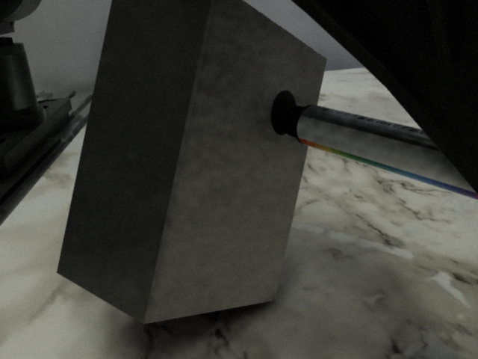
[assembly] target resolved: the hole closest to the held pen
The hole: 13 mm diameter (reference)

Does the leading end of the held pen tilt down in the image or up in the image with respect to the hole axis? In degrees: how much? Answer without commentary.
Up, 6 degrees
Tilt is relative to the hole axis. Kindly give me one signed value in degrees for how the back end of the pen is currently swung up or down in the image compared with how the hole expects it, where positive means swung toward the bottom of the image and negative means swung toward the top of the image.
+6°
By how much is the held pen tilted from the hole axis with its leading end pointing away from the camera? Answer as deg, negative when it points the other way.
15
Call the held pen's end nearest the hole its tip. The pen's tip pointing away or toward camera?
away
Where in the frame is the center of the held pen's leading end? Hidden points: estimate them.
(293, 120)
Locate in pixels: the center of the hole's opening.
(284, 112)
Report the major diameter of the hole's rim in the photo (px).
45 px
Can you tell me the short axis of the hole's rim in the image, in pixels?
25 px
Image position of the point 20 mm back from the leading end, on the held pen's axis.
(345, 134)
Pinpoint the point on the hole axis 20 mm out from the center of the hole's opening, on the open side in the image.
(346, 119)
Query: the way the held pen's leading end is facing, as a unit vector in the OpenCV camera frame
[-0.56, -0.28, 0.78]
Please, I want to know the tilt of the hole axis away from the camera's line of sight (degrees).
56 degrees
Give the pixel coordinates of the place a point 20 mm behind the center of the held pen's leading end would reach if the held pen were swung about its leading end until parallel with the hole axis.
(358, 128)
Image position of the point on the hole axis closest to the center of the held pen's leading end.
(294, 114)
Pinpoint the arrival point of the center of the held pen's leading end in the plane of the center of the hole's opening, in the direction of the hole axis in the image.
(283, 119)
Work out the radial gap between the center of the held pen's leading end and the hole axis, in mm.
1.9 mm
